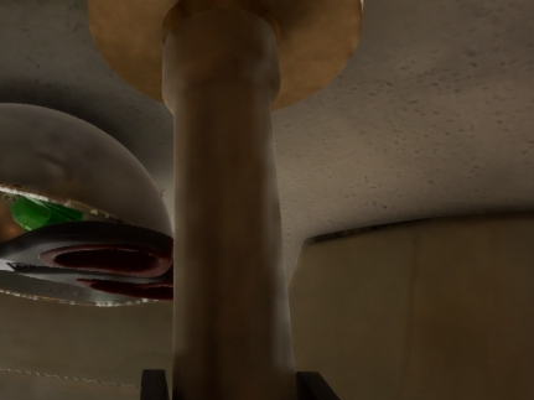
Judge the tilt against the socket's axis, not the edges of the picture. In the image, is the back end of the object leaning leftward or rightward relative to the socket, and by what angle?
Rightward, 8°
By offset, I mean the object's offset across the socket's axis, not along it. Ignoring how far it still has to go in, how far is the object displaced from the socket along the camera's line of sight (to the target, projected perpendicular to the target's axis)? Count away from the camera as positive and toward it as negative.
-2 mm
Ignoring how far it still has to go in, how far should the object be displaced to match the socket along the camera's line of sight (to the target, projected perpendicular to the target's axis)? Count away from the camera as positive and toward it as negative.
+2 mm
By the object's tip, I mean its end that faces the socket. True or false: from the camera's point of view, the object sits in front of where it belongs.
True
